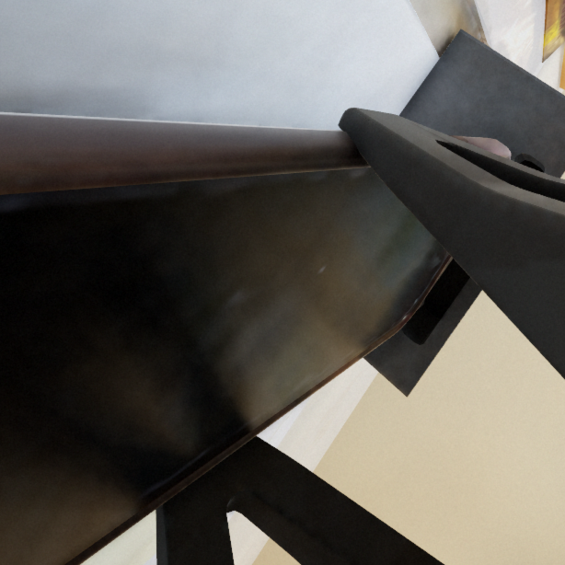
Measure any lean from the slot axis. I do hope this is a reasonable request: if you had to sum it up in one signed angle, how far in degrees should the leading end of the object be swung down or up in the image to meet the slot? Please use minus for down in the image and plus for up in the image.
-6°

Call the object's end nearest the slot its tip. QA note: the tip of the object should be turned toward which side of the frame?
Left

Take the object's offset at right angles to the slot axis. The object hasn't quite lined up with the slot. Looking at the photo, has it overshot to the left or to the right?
It has overshot to the left.

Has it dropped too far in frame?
No

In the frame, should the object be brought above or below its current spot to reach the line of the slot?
Below

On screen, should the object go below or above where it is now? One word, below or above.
below
